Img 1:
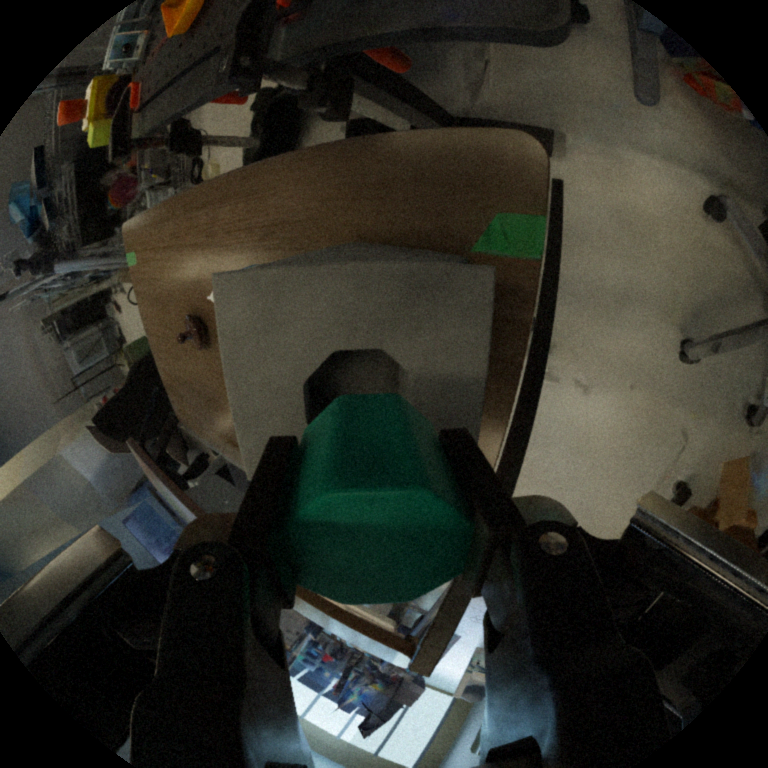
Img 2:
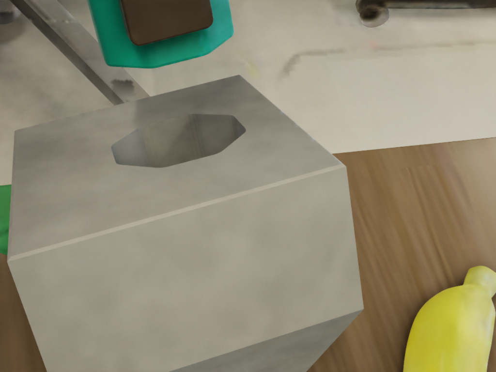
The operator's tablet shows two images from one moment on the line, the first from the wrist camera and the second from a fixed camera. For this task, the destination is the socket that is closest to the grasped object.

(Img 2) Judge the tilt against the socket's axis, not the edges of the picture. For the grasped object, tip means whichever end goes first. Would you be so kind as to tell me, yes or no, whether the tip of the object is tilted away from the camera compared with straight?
Yes

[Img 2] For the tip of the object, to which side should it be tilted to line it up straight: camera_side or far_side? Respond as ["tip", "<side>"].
["tip", "camera_side"]

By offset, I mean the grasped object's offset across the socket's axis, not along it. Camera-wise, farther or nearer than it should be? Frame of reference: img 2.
Farther
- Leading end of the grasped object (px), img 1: (369, 451)
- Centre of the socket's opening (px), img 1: (358, 401)
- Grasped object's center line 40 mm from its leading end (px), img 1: (377, 561)
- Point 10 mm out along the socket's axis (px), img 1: (361, 413)
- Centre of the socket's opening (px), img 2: (177, 138)
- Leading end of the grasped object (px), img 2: (166, 43)
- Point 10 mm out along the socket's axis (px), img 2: (170, 107)
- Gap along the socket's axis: 28.7 mm
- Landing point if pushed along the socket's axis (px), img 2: (187, 135)
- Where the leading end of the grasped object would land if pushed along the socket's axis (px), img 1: (360, 409)
